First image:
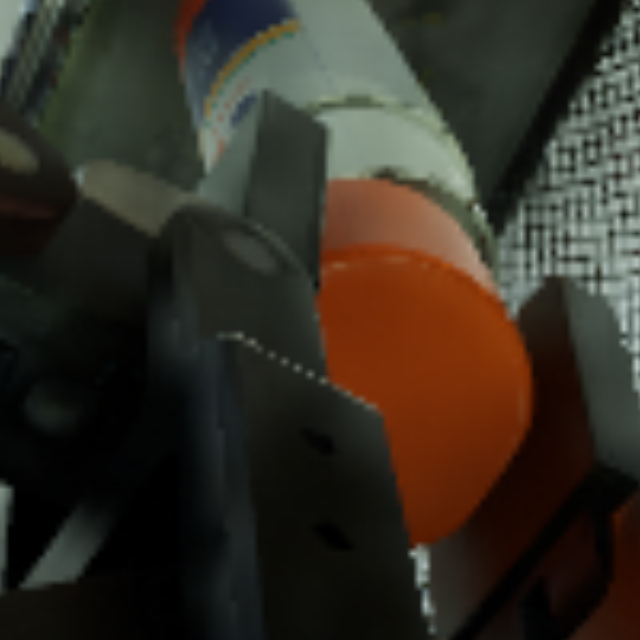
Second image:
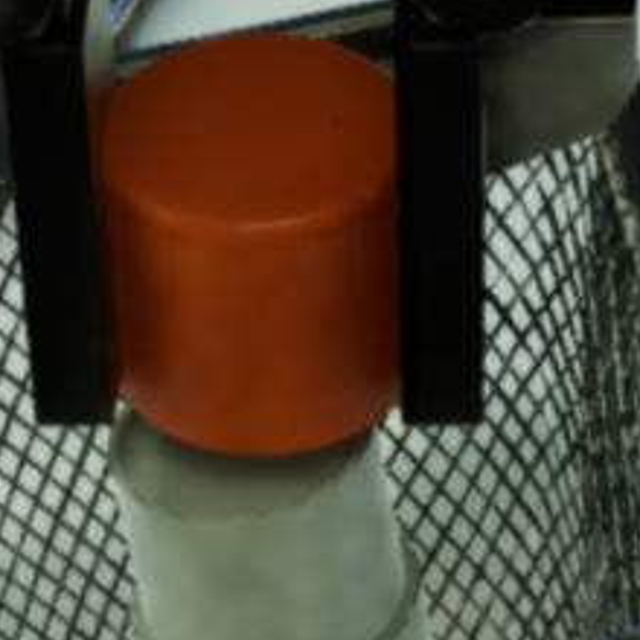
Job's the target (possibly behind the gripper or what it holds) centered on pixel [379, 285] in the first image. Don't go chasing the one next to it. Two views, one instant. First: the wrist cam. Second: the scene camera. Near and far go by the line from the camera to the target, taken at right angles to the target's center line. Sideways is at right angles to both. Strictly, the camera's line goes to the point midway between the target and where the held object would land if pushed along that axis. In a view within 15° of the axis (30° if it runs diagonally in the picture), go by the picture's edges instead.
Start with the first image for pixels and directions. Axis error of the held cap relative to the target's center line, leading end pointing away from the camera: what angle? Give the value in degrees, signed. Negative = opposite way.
+7
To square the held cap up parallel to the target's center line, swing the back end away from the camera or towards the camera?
away
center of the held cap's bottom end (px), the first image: x=345, y=320
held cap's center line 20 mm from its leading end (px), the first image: x=363, y=388
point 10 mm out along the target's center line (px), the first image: x=396, y=325
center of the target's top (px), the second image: x=240, y=432
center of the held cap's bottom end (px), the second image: x=266, y=348
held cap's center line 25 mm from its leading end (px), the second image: x=253, y=127
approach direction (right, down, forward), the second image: [0.22, 0.77, 0.60]
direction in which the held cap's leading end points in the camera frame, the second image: [0.12, 0.74, 0.66]
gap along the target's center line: 6.9 mm
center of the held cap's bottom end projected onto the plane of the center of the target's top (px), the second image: x=278, y=408
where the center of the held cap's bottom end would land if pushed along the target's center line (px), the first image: x=334, y=292
